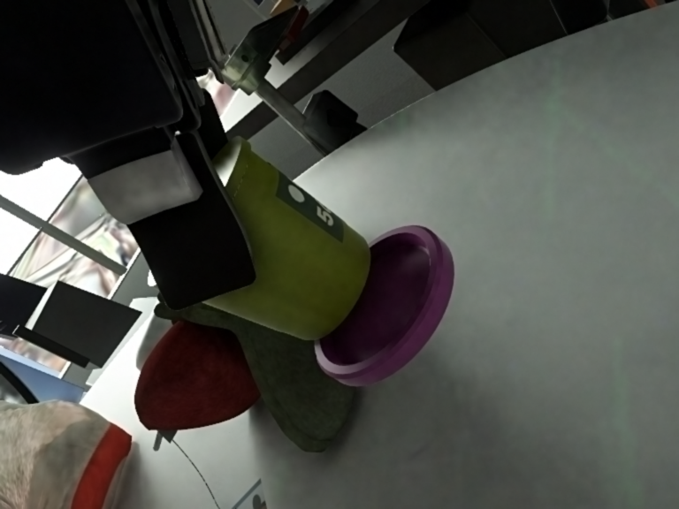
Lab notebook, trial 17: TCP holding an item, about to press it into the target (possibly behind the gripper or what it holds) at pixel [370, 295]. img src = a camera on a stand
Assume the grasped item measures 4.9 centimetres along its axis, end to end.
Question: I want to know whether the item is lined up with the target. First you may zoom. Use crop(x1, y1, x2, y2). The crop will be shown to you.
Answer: crop(230, 170, 490, 430)
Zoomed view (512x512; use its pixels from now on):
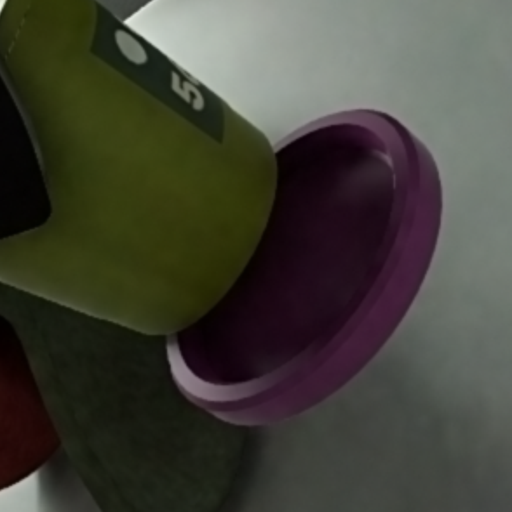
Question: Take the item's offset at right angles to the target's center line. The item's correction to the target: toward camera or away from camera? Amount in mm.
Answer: Toward camera, 18 mm.
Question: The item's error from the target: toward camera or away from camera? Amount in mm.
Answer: Away from camera, 18 mm.
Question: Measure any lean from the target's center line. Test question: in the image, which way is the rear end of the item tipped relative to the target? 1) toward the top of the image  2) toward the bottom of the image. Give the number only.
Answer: 2
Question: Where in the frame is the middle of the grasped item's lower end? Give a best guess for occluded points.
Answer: (202, 231)
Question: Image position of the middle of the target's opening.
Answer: (277, 247)
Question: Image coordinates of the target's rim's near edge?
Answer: (350, 296)
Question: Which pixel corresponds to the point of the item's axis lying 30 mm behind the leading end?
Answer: (45, 140)
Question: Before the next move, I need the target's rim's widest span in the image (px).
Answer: 294 px
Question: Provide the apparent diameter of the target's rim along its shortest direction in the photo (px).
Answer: 153 px
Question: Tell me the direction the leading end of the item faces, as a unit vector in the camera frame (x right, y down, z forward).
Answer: [0.77, 0.48, 0.43]
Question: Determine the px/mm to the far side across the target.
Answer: 3.6
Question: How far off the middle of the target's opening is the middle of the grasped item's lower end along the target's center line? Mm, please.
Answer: 2 mm
